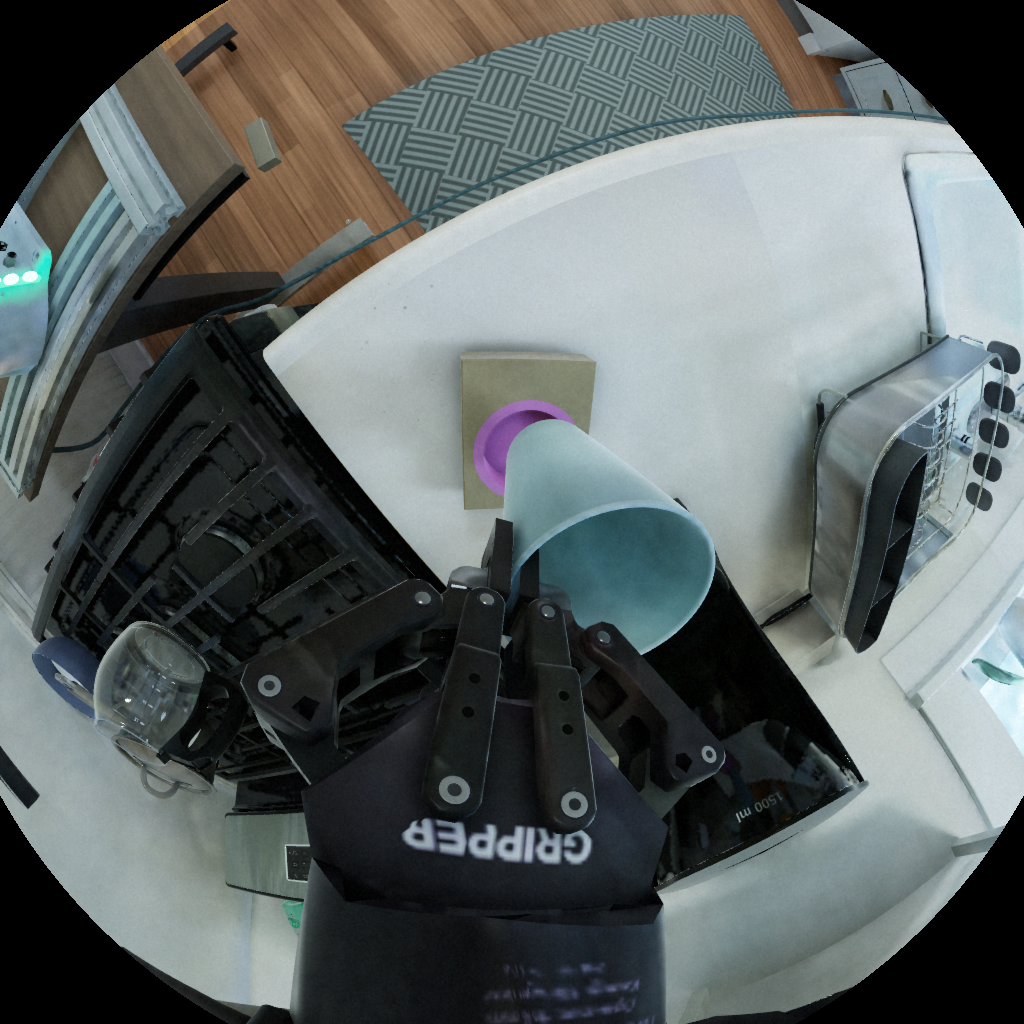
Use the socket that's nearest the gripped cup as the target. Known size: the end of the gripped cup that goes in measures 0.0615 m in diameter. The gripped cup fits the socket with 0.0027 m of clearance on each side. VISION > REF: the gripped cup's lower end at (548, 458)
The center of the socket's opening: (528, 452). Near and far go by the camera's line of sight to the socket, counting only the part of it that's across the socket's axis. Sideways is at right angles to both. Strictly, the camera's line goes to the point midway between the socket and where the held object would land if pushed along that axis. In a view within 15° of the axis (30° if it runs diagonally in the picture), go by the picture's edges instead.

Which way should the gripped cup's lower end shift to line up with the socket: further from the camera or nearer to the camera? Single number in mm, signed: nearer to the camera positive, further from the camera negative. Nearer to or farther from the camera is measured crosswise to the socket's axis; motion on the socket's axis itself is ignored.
-9.1

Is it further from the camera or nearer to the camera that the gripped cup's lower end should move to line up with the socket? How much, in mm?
further, 9.1 mm

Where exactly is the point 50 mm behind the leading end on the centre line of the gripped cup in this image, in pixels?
(567, 497)

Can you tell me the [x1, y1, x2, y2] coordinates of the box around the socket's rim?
[483, 409, 571, 492]

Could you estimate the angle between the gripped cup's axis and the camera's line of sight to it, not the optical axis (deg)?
28 degrees

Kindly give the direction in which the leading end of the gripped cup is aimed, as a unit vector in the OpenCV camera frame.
[-0.12, -0.53, 0.84]

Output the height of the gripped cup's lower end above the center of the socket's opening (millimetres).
39.9 mm

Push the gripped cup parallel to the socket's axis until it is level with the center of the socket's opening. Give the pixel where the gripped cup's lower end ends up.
(537, 436)

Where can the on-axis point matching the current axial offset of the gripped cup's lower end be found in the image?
(538, 477)

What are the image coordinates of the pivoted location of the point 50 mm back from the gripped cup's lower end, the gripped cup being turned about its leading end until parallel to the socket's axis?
(568, 496)
